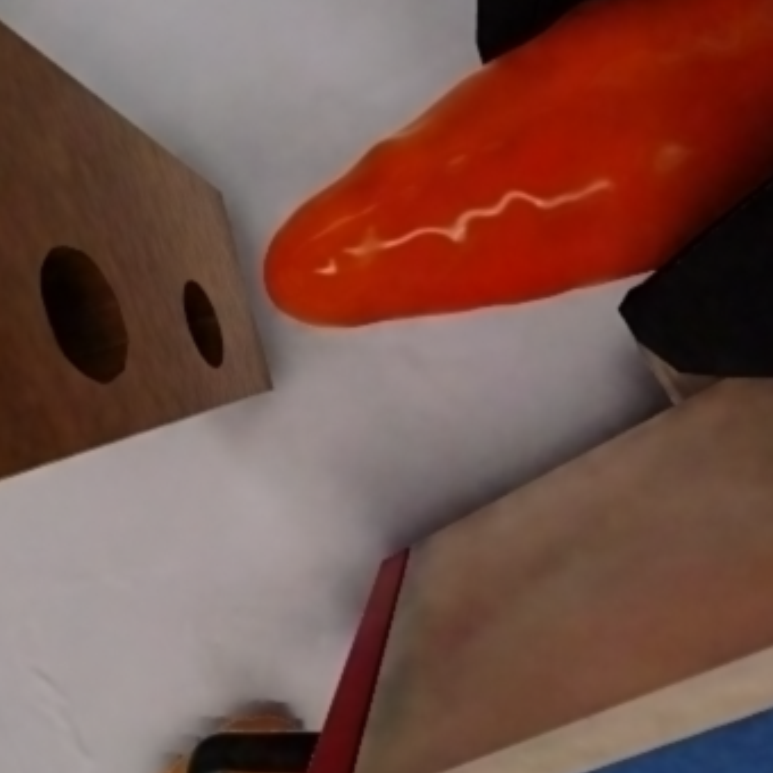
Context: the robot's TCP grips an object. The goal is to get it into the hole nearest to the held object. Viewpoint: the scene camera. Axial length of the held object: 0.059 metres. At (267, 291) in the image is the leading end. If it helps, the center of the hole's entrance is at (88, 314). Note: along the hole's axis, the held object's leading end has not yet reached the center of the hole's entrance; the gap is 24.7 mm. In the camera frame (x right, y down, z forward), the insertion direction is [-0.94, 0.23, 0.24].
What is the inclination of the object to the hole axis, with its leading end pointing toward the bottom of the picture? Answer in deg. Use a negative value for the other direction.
5
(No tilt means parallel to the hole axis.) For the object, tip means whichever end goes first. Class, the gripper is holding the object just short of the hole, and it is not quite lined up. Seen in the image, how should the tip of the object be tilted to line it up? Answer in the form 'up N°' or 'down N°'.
up 5°
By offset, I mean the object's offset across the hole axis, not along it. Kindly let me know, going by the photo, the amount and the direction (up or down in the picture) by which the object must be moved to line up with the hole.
Up, 4 mm
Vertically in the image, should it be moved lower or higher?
Higher
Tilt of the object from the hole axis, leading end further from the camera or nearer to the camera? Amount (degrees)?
7° nearer
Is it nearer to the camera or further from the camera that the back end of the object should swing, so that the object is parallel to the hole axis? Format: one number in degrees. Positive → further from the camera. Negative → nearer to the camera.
-7
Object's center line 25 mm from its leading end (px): (462, 210)
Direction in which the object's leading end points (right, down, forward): [-0.93, 0.35, 0.14]
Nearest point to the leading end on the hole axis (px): (258, 259)
